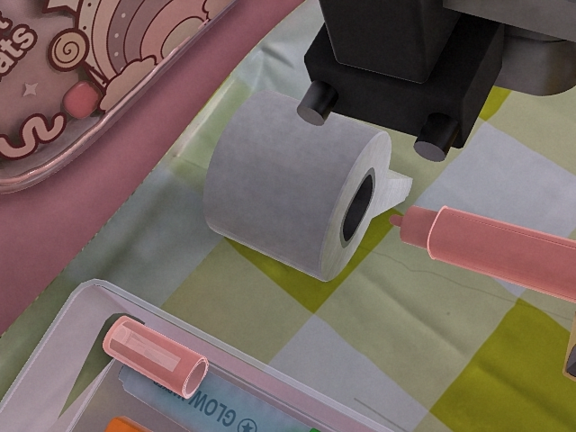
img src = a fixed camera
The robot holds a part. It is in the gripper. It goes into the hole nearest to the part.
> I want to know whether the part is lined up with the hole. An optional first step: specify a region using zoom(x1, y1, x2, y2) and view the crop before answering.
zoom(246, 10, 576, 340)
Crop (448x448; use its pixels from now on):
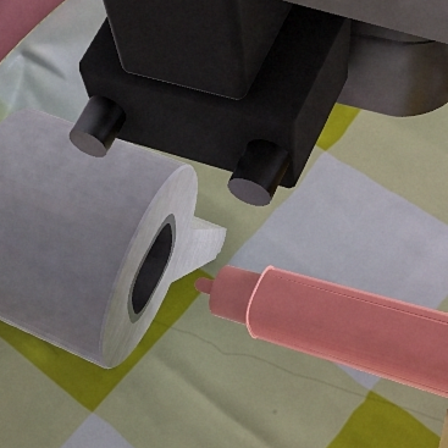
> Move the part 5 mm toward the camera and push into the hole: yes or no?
No. Tilt the part's back end 6° down in the image and 14° away from the camera, pivoting on its leading end. Then make that move, and slide it straight in.
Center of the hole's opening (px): (152, 269)
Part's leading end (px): (195, 282)
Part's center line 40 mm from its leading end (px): (376, 335)
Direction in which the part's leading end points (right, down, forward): [-0.80, -0.25, 0.55]
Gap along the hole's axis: 9 mm
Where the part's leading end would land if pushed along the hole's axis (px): (158, 267)
